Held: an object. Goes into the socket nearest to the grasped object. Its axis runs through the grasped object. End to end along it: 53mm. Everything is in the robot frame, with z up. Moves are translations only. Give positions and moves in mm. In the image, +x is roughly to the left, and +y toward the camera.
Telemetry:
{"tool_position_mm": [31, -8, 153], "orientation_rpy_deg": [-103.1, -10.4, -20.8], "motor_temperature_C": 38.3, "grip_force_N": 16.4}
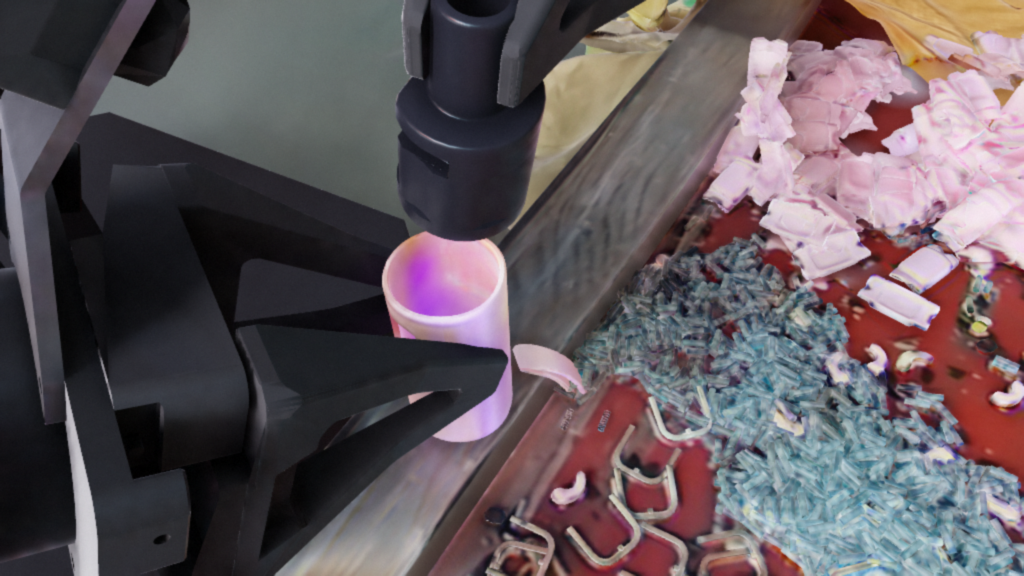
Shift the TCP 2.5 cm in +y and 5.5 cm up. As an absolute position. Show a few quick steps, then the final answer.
Now at [31, -8, 153]
Move by [0, 25, 55]
x: 31 + 0 = 31
y: -8 + 25 = 17
z: 153 + 55 = 208
So: [31, 17, 208]
